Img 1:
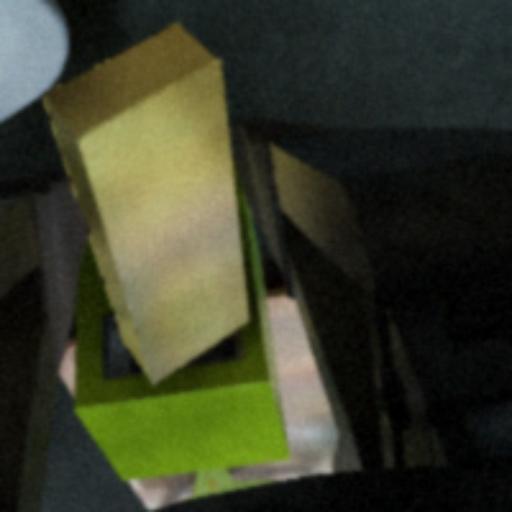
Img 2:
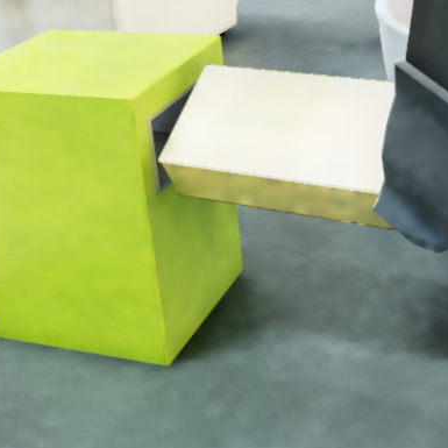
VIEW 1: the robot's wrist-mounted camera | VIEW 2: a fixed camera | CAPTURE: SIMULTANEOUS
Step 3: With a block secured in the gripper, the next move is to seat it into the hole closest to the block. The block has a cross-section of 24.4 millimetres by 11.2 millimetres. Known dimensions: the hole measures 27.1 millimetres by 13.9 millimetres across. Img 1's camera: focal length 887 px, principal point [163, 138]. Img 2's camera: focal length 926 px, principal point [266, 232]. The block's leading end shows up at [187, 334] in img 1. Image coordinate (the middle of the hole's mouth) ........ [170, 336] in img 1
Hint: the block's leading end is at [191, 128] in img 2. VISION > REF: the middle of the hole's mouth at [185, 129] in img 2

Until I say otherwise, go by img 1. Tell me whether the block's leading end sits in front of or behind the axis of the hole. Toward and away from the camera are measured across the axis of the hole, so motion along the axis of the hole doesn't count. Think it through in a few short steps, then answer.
Img 1: leading end at [187, 334], hole at [170, 336]
Img 2: leading end at [191, 128], hole at [185, 129]
Let g be the gap along the axis, d the offset away from img 1's camera, and s the offset to the right in img 1
s ≈ 3.4 mm
In img 1 it looks -1.0 mm out along the axis: 0.49 g + 0.87 d - 0.02 s = -1.0
In img 2 it looks 1.1 mm out along the axis: 0.9 g + 0.27 d - 0.34 s = 1.1
Solving: g = 3.4 mm, d = -3.0 mm
Answer: In front

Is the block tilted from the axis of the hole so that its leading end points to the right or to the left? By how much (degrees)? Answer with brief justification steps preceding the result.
Leading end at [187, 334]
50 mm back along its center line: [155, 188]
If it were straight, that would be at [133, 195]
The difference has a component of 23.9 px to the right
At about 5.97 px/mm, that's 23.9 / 5.97 = 4.0 mm
Its tail end leans asin(4.0 / 50) = 5° that way, so its leading end points to the left
Answer: 5° left

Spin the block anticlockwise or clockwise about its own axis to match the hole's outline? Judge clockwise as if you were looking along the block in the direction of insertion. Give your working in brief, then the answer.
Across its leading end, its midline runs from [138, 366] to [234, 303]
Matched to the hole, that would run from [130, 341] to [245, 328]
So it's rolled about 30° anticlockwise
Answer: Clockwise

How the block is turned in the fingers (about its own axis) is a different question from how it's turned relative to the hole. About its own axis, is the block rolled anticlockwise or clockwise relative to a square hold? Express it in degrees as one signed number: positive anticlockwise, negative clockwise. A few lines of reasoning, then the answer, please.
Across its leading end, its midline runs from [138, 366] to [234, 303]
Square in the fingers, that would run from [130, 343] to [245, 326]
So it's rolled about 28° anticlockwise
Answer: 28
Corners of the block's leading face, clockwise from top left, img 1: [124, 347], [219, 285], [250, 322], [153, 387]
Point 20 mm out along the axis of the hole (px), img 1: [150, 289]
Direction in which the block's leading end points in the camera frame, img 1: [0.13, 0.66, 0.74]
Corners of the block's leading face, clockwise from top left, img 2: [205, 62], [222, 100], [177, 195], [156, 160]
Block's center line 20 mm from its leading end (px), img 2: [284, 140]
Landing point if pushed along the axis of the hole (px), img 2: [175, 127]
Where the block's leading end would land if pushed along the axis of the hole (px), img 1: [190, 342]
